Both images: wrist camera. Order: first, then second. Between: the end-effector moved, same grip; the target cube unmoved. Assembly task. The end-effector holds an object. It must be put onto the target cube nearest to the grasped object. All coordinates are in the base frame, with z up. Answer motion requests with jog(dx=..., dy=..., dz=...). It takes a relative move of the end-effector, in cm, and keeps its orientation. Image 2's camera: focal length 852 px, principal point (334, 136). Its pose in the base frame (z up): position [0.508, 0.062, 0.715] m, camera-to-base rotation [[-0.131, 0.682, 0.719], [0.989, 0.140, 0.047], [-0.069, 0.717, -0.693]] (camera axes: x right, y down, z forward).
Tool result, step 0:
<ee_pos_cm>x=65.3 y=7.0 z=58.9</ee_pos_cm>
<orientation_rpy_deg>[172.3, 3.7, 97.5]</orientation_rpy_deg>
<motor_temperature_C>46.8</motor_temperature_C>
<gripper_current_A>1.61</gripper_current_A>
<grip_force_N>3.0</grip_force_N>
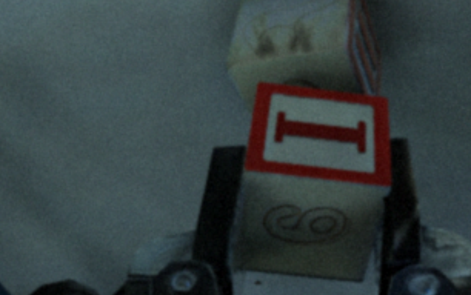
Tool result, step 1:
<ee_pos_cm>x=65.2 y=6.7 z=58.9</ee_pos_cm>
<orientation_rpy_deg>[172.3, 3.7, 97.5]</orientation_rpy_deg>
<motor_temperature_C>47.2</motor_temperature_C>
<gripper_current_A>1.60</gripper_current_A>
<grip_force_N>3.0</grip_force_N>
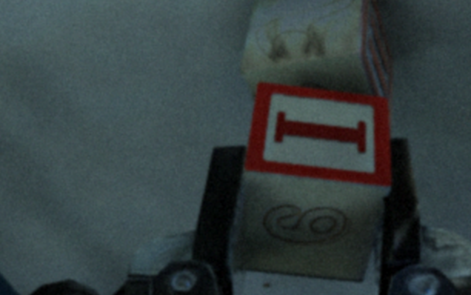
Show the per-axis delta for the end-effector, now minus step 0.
x=-0.1 y=-0.3 z=0.0
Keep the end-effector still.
jog(dx=0.0, dy=0.0, dz=0.0)
